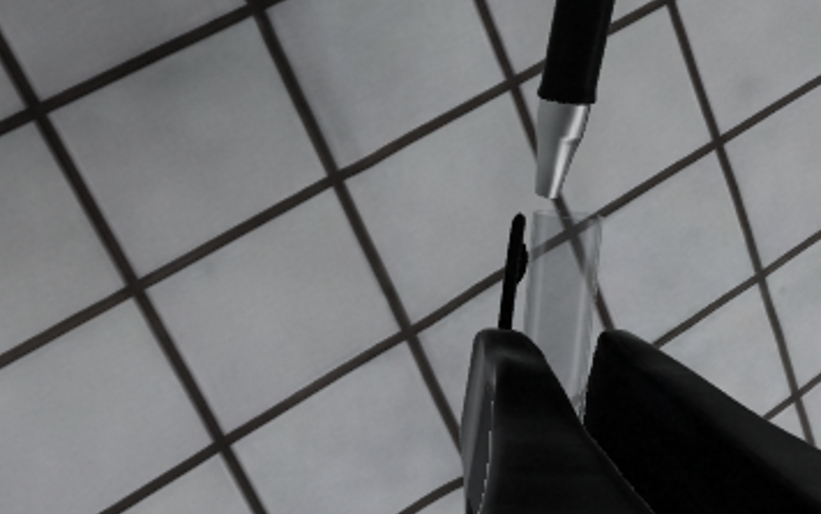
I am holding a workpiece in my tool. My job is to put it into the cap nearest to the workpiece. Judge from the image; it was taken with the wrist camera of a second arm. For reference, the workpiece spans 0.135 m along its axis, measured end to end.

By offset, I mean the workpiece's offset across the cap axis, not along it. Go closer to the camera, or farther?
Closer.
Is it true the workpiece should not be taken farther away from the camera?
Yes
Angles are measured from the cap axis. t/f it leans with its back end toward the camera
true
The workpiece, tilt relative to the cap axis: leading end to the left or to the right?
left
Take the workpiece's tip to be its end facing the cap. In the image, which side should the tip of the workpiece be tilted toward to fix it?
Right
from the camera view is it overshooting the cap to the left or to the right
to the left
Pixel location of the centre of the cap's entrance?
[567, 214]
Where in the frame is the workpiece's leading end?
[546, 196]
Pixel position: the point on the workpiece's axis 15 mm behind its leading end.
[565, 101]
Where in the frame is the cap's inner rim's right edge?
[601, 217]
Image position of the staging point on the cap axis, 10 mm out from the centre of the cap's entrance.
[574, 144]
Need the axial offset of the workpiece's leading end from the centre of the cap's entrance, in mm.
1.4 mm
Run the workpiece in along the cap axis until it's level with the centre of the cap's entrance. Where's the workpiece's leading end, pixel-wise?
[545, 205]
